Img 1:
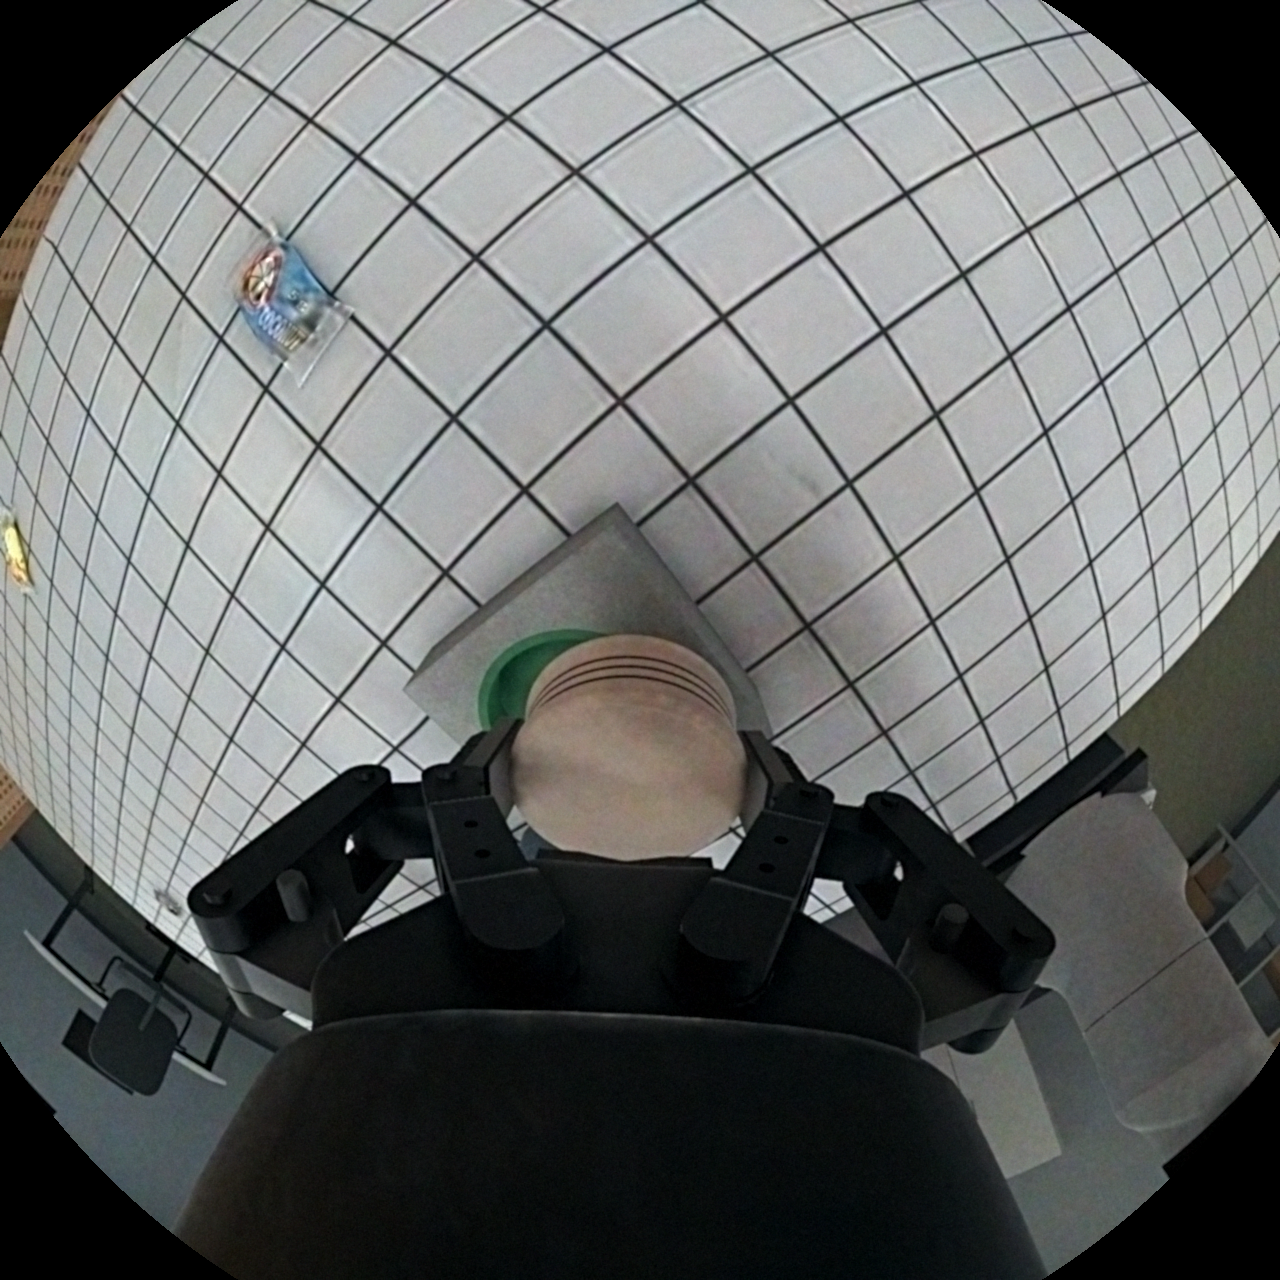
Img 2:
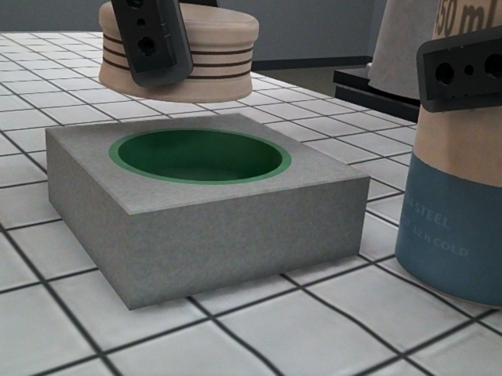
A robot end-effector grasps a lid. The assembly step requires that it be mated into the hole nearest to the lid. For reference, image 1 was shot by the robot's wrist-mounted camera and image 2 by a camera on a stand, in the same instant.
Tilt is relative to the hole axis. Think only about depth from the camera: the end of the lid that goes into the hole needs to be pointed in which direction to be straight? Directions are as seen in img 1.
Away from the camera
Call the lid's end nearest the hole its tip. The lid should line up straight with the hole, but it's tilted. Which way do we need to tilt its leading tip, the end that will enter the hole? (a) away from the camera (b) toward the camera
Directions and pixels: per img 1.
a
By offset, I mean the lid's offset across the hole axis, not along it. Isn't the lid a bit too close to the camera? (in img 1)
Yes
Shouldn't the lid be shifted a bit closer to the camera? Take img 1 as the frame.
No
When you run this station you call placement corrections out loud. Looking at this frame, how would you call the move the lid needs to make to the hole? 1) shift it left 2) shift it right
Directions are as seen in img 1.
1
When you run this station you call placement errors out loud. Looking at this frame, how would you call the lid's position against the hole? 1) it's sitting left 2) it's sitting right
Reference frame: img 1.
2
